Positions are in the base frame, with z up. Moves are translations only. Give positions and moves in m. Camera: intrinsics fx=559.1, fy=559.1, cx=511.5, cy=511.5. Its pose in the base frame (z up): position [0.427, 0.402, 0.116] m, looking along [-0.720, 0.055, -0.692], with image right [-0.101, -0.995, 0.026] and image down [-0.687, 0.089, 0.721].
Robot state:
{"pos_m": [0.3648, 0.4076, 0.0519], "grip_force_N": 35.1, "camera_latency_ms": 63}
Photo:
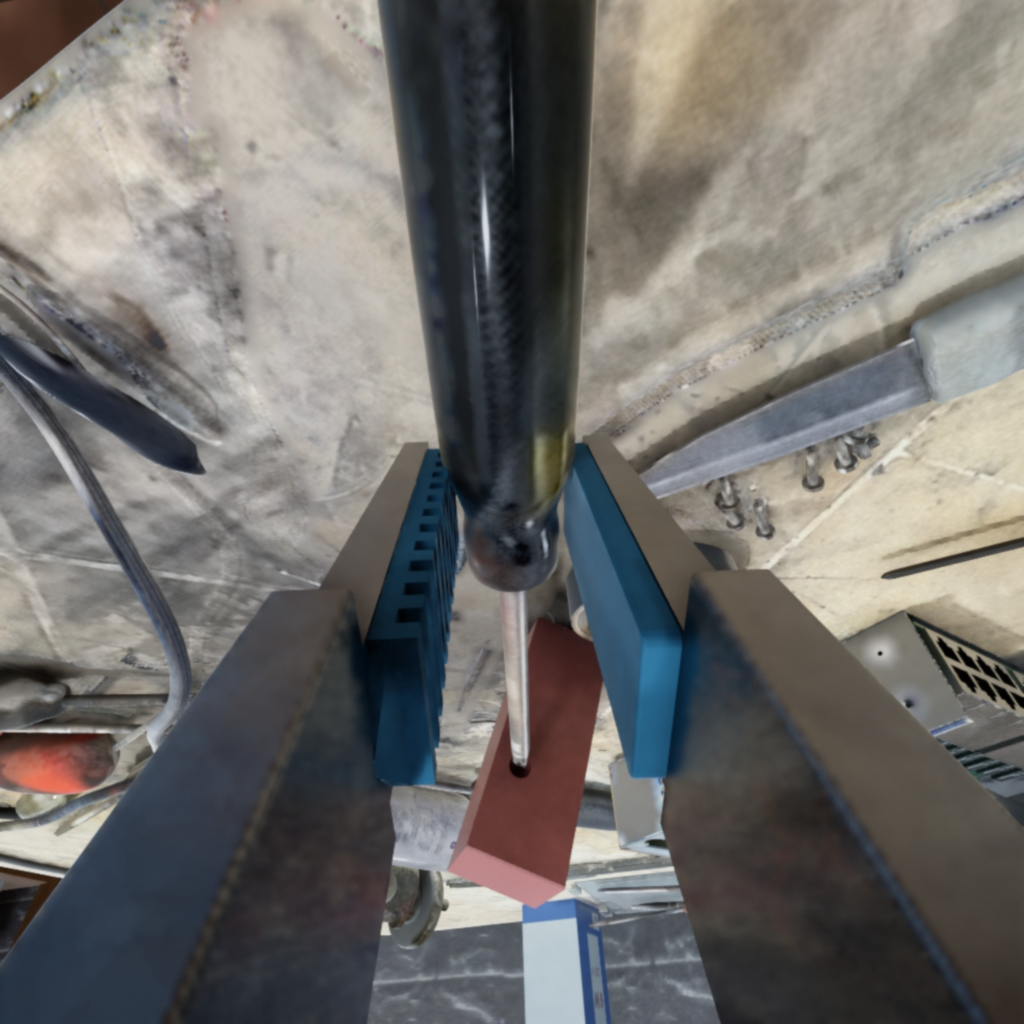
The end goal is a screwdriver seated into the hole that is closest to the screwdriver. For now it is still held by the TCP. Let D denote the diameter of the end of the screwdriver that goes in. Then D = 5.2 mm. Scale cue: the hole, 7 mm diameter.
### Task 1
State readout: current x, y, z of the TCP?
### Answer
[0.3648, 0.4076, 0.0519]
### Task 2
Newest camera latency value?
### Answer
63 ms
